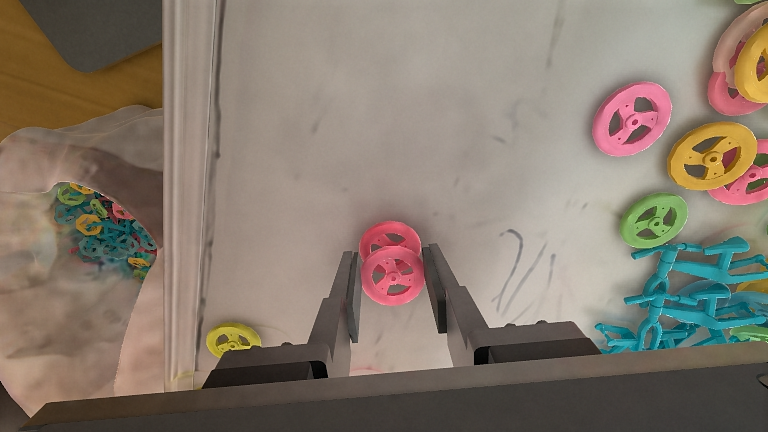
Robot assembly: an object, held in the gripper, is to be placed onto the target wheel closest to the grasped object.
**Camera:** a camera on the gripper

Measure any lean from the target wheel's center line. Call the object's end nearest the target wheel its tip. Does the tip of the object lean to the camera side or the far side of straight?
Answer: It leans to the far side, by 9°.
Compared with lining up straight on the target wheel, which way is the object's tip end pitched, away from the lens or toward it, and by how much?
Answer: Away from the lens, 9°
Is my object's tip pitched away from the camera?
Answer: Yes.
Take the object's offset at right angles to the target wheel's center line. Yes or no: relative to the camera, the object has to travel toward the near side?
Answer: Yes
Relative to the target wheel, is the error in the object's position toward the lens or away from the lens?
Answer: Away from the lens
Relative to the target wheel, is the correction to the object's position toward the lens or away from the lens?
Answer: Toward the lens
